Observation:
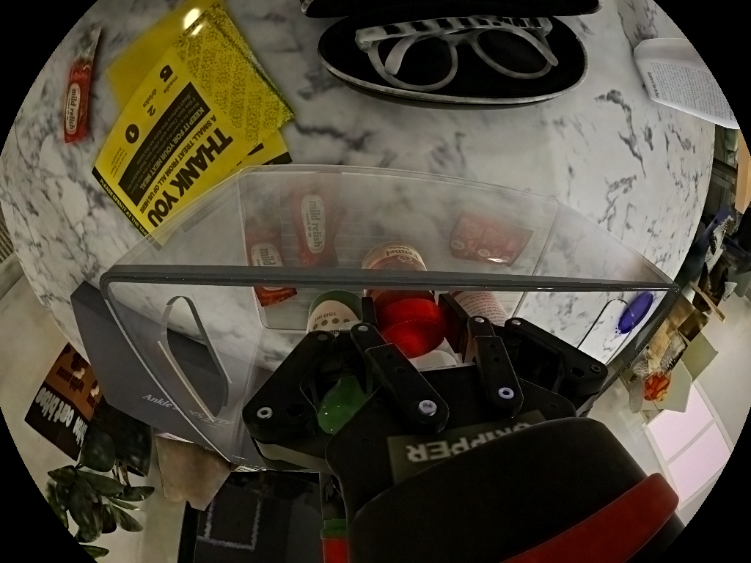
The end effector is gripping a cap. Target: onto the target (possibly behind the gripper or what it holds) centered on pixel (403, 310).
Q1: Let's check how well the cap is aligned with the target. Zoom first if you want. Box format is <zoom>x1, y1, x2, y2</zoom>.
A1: <zoom>340, 240, 460, 360</zoom>
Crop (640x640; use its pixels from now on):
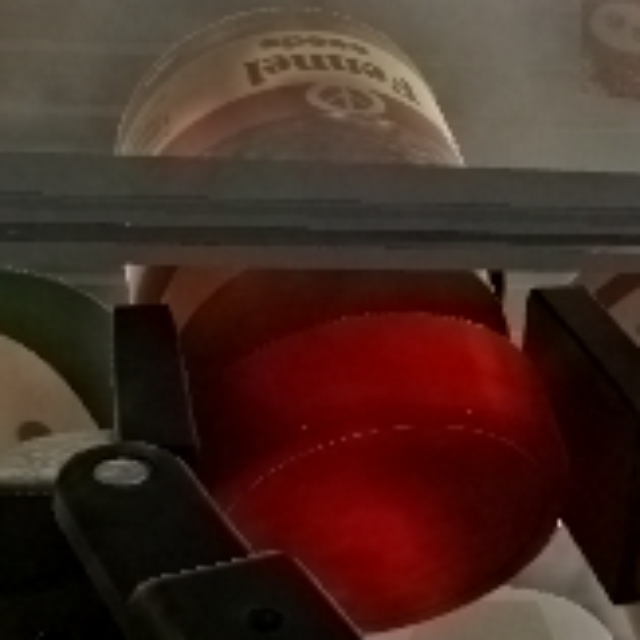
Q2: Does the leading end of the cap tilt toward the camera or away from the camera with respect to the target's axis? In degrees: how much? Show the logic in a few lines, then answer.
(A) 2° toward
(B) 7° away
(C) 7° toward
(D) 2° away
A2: Leading end at [358, 445]
10 mm back along its center line: [376, 515]
If it were straight, that would be at [375, 509]
The difference has a component of 7.0 px away from the camera
At about 5.9 px/mm, that's 7.0 / 5.9 = 1.2 mm
Its tail end leans asin(1.2 / 10) = 7° that way, so its leading end points toward the camera
Answer: C
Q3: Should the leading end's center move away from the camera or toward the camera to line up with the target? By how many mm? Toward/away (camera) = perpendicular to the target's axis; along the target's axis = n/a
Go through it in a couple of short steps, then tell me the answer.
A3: Leading end at [358, 445], target at [339, 378]
Gap along the axis ≈ 3.1 mm
Pushed straight on, it lands at [353, 427]
Its miss has a component of 50.9 px away from the camera
Scale that way ≈ 6.2 px/mm
Offset = 50.9 / 6.2 = 8.2 mm
Answer: toward, 8.2 mm
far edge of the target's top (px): [370, 492]
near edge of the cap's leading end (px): [324, 321]
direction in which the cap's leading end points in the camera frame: [-0.12, -0.67, 0.73]
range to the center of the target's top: 16.4 cm
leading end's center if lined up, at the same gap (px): [344, 396]
